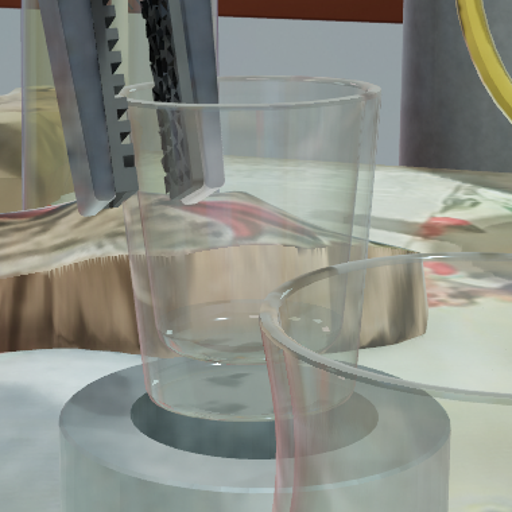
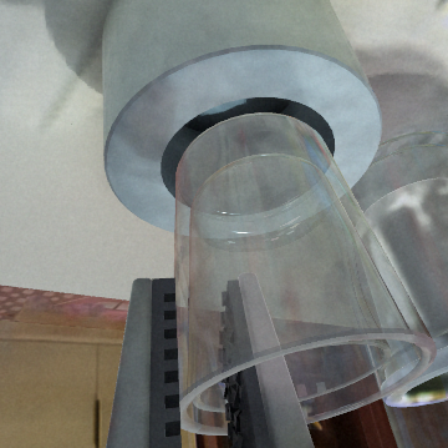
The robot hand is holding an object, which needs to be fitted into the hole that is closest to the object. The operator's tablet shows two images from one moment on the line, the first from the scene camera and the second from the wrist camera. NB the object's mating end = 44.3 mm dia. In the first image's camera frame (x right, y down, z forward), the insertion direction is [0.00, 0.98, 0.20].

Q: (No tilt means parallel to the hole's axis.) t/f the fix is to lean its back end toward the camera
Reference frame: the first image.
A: true
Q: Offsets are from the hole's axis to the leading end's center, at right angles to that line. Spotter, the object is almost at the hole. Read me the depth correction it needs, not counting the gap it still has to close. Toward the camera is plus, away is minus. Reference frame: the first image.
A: +1.7 mm
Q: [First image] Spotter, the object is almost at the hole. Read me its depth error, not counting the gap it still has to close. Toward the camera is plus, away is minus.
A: -1.7 mm
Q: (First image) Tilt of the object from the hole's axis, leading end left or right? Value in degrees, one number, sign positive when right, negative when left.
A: +1
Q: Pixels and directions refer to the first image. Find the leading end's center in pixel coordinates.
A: (250, 392)
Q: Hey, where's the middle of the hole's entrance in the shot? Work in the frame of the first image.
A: (254, 412)
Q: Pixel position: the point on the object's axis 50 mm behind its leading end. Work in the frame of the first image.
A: (245, 121)
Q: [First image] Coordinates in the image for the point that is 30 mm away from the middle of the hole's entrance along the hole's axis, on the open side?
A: (255, 252)
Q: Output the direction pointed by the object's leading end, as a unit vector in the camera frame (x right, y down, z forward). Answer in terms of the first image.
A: [0.02, 0.99, 0.15]
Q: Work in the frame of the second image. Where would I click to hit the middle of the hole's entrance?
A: (250, 165)
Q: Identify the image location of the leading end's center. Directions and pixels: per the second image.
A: (253, 169)
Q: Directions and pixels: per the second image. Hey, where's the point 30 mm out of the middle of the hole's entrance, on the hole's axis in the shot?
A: (275, 266)
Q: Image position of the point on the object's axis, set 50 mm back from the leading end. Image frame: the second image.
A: (300, 362)
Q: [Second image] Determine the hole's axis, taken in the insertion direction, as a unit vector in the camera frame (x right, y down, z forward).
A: [-0.22, -0.81, 0.54]
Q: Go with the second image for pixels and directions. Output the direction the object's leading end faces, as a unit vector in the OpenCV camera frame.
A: [-0.22, -0.78, 0.59]
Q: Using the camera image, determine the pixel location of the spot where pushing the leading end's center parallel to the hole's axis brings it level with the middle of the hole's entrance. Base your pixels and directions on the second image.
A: (250, 160)
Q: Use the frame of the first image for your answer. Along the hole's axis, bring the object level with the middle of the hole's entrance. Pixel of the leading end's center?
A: (250, 409)
